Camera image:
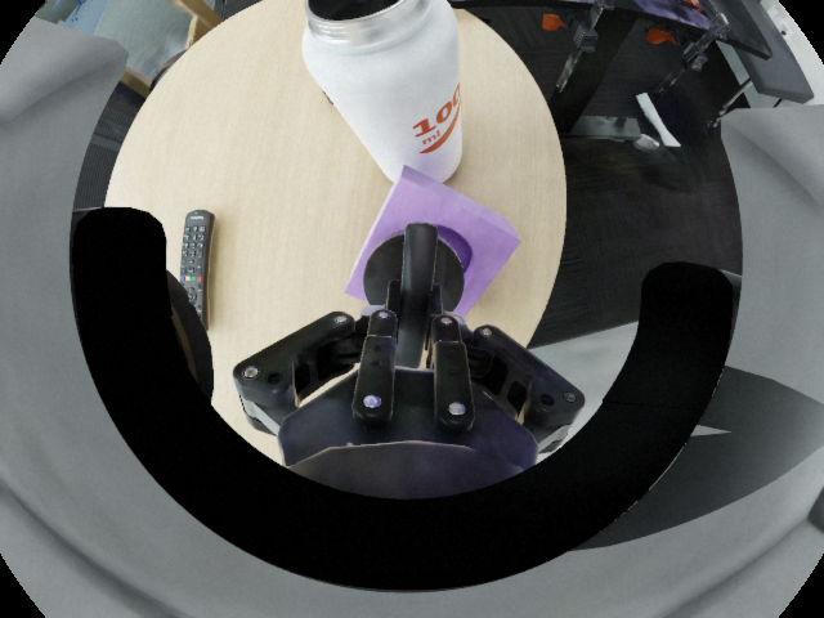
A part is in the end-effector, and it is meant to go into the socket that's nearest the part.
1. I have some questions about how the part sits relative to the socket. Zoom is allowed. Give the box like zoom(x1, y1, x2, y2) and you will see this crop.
zoom(290, 180, 520, 410)
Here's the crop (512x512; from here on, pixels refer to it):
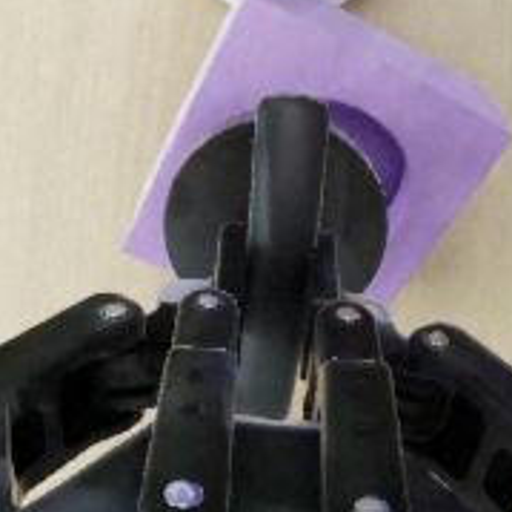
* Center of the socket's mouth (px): (309, 193)
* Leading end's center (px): (275, 210)
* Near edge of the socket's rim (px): (311, 97)
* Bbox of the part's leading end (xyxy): [171, 106, 380, 305]
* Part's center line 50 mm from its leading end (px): (275, 269)
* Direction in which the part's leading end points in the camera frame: [0.01, -0.41, 0.91]
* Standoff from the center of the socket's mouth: 14 mm
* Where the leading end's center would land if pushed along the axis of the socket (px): (276, 189)
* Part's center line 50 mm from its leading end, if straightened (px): (271, 305)
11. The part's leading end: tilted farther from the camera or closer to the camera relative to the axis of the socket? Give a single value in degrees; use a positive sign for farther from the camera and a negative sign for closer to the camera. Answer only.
12.6
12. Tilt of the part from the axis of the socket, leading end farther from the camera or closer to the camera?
Farther
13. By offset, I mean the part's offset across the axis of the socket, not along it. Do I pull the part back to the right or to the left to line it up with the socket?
right
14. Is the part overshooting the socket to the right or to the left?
left
